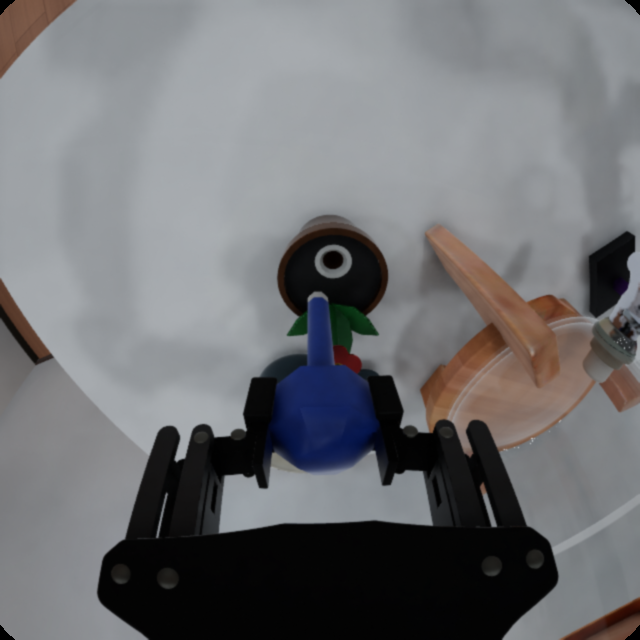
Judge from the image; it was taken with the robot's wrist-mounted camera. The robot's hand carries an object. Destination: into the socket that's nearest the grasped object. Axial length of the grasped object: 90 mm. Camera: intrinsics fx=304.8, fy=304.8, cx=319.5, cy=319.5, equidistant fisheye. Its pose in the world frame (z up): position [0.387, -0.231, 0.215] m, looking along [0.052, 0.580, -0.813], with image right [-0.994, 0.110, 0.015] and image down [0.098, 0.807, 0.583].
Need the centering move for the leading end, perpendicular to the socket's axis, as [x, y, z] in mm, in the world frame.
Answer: [-10.1, -4.0, 0.0]

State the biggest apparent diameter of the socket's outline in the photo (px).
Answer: 25 px

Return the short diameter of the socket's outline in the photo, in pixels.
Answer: 23 px

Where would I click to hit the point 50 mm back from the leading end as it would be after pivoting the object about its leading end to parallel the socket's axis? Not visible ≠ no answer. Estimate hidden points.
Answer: [318, 369]

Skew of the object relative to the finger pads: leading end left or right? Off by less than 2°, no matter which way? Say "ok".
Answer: ok

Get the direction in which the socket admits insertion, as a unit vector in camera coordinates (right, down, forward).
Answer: [-0.01, -0.58, 0.81]

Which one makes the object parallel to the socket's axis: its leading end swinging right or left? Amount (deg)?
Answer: right, 1°

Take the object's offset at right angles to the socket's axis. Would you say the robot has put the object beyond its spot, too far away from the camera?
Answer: Yes

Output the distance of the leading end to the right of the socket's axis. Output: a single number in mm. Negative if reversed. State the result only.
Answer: -9.9

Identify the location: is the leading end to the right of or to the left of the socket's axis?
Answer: left

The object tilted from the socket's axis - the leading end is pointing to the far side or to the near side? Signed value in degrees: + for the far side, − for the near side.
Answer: 1

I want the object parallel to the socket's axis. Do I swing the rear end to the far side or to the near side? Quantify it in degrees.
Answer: far side, 1°

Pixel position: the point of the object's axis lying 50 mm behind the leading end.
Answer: [321, 367]

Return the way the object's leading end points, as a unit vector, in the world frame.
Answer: [0.02, 0.02, -1.00]

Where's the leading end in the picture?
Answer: [317, 298]

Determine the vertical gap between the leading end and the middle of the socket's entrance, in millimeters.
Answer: 33.3 mm

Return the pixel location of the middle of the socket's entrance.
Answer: [333, 261]

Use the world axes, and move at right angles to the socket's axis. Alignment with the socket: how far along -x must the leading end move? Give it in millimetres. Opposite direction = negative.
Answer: 10.1

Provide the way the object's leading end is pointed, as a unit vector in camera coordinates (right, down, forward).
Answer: [-0.03, -0.57, 0.82]

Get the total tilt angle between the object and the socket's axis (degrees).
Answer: 1°
